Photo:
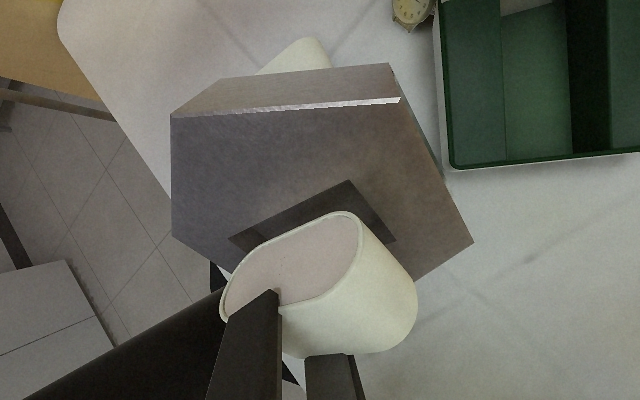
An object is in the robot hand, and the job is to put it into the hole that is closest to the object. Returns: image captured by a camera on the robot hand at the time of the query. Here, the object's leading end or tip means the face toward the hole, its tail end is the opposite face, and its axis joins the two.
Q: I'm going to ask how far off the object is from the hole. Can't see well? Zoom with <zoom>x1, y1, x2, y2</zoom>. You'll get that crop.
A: <zoom>70, 30, 440, 400</zoom>
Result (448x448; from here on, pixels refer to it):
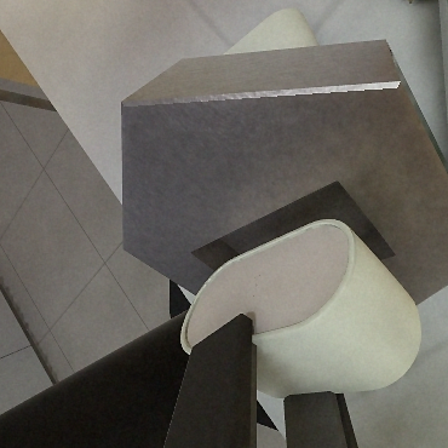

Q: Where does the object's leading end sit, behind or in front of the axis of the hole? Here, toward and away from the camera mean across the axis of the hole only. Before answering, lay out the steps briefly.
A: Leading end at (302, 270), hole at (286, 254)
Gap along the axis ≈ 4.1 mm
Pushed straight in, it lands at (303, 262)
Its miss has a component of 5.4 px away from the viewer
Scale that way ≈ 1.46 px/mm
Offset = 5.4 / 1.46 = 3.7 mm
So: Behind

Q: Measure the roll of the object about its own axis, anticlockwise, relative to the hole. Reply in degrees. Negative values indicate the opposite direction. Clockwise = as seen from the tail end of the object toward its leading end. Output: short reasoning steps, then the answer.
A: Across its leading end, its midline runs from (257, 286) to (357, 250)
Matched to the hole, that would run from (256, 286) to (358, 251)
So it's rolled about 2° anticlockwise
So: 2

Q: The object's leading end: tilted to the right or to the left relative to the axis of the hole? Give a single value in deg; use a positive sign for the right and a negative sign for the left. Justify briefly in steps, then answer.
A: Leading end at (302, 270)
30 mm back along its center line: (290, 344)
If it were straight, that would be at (291, 344)
The difference has a component of 1.3 px to the left
At about 2.96 px/mm, that's 1.3 / 2.96 = 0.4 mm
Its tail end leans asin(0.4 / 30) = 1° that way, so its leading end points to the right
So: 1

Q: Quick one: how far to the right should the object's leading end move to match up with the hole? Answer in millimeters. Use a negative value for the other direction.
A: -7.4

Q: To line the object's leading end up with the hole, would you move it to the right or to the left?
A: Left

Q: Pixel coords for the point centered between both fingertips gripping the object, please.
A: (272, 367)

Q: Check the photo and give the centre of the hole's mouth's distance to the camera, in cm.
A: 12.3 cm

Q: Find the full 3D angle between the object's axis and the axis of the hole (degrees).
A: 1°
